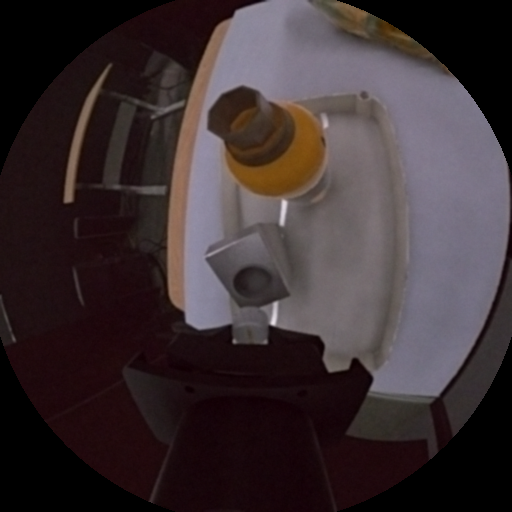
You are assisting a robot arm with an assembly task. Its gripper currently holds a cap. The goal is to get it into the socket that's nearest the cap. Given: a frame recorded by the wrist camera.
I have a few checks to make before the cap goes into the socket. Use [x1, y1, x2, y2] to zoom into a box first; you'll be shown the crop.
[190, 230, 320, 360]
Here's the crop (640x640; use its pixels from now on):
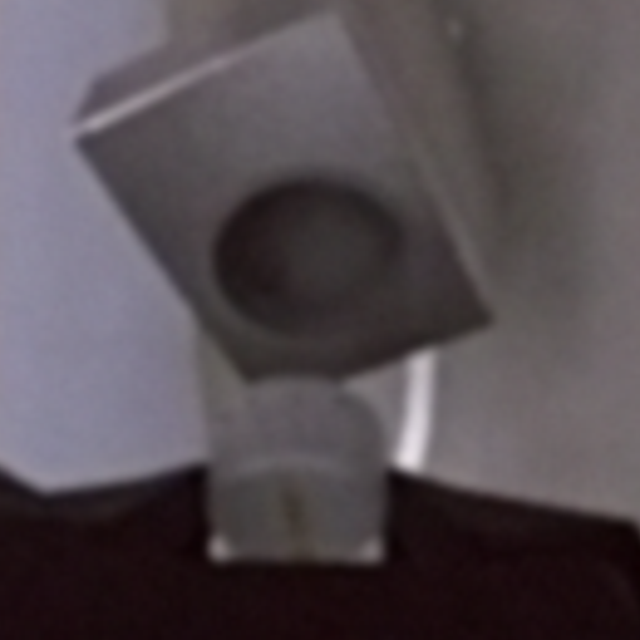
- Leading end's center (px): (299, 437)
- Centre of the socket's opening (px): (310, 264)
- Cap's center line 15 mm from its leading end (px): (297, 501)
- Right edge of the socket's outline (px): (409, 262)
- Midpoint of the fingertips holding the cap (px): (297, 496)
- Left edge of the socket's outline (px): (212, 264)
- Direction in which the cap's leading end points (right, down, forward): [0.00, -0.46, 0.89]
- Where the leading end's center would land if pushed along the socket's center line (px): (298, 355)
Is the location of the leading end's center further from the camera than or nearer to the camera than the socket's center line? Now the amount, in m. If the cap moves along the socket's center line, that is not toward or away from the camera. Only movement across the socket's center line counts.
Further, 0.023 m
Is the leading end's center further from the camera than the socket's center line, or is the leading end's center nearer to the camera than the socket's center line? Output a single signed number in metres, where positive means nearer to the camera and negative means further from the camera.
-0.023
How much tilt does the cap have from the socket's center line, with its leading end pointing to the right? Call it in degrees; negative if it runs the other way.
1
